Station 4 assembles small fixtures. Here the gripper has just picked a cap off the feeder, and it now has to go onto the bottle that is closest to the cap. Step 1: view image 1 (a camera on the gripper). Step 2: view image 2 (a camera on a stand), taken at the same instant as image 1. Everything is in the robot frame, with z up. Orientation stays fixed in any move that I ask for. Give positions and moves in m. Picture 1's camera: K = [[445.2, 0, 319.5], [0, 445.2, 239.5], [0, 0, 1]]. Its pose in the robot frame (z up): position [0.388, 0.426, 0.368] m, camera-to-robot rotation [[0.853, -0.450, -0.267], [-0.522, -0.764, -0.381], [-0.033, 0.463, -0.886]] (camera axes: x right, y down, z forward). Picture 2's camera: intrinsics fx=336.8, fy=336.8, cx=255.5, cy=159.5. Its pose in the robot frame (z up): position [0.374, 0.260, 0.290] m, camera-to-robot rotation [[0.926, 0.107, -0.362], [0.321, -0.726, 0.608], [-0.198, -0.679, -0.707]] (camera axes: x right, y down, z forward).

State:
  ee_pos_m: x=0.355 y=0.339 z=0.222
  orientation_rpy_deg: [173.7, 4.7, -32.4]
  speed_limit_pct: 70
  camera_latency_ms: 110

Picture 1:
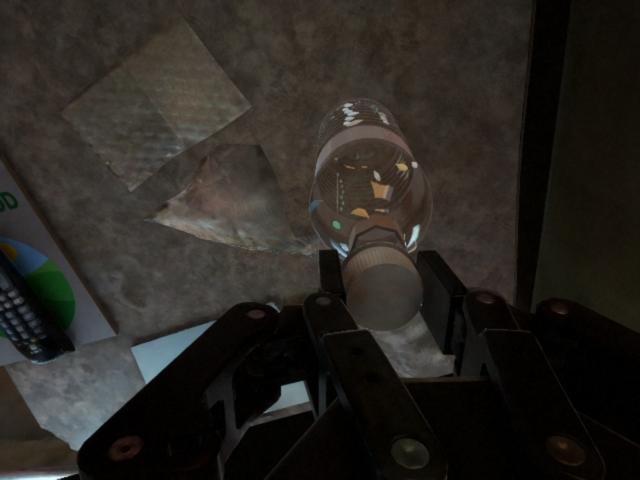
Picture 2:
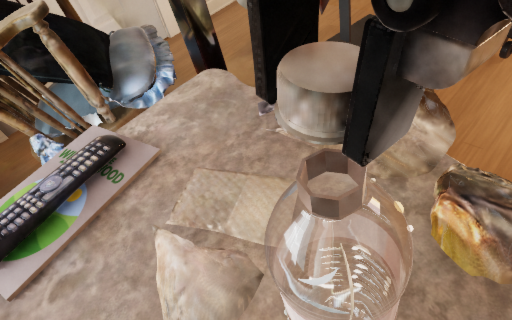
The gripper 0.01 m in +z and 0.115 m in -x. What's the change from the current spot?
x=-0.115 y=0.000 z=0.010

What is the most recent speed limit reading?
70%
